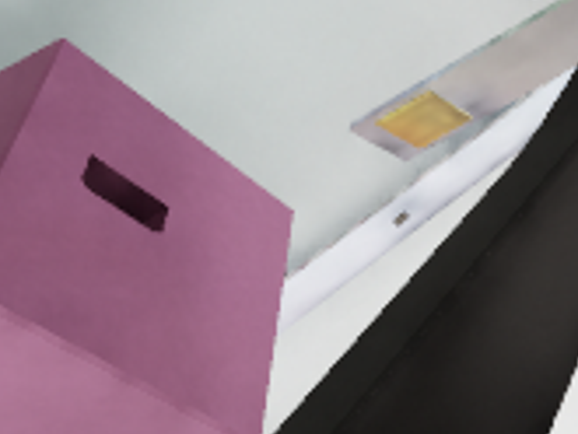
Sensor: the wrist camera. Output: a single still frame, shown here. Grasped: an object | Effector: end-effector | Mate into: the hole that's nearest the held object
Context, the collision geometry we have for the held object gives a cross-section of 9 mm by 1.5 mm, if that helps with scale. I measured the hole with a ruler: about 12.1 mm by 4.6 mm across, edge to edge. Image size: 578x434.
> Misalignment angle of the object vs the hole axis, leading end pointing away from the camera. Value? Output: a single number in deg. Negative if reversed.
21
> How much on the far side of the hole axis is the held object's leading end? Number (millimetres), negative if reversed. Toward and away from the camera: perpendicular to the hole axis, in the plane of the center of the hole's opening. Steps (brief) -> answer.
Leading end at (378, 142), hole at (126, 195)
Gap along the axis ≈ 24.4 mm
Pushed straight in, it lands at (200, 246)
Its miss has a component of 38.9 px away from the camera
Scale that way ≈ 5.88 px/mm
Offset = 38.9 / 5.88 = 6.6 mm
=> 6.6
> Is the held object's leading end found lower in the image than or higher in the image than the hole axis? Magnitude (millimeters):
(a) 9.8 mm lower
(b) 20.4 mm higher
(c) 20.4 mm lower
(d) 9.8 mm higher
a
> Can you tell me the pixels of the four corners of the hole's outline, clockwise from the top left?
(90, 153), (169, 207), (160, 237), (79, 183)
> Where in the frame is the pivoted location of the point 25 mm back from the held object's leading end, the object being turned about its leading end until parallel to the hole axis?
(553, 40)
